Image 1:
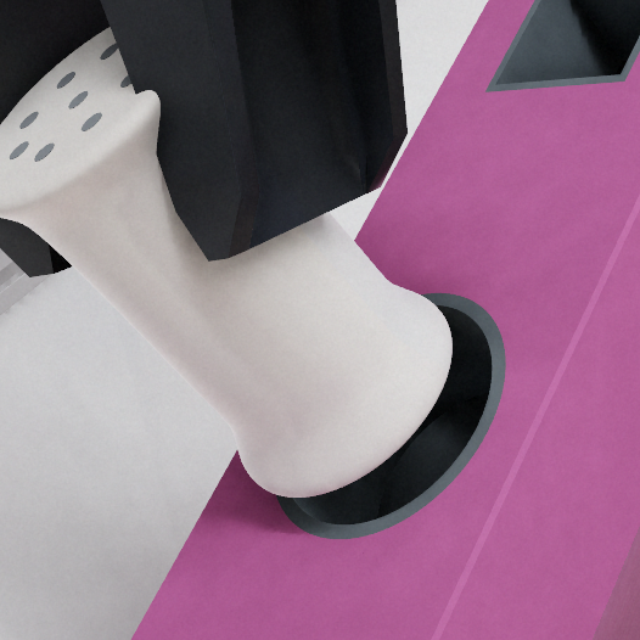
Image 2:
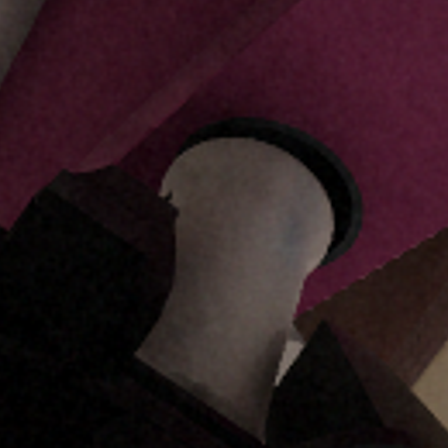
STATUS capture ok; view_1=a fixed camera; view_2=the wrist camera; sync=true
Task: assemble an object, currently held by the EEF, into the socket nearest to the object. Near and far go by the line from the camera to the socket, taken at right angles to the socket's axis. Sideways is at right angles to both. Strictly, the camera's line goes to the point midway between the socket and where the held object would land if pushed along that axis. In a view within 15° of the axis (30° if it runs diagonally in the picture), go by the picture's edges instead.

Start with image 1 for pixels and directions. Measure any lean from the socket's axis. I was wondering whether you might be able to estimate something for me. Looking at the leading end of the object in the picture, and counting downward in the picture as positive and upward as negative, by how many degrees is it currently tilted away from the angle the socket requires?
+5°

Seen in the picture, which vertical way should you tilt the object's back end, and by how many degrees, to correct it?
Down, 5°

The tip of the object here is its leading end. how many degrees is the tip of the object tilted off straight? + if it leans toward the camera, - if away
+3°

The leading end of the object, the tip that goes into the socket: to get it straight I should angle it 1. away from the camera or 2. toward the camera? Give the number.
1

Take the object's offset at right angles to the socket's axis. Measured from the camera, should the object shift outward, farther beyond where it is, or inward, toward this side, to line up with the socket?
Inward

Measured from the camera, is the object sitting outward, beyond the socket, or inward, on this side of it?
Outward

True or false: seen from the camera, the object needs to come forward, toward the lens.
True

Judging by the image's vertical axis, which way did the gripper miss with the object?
Down
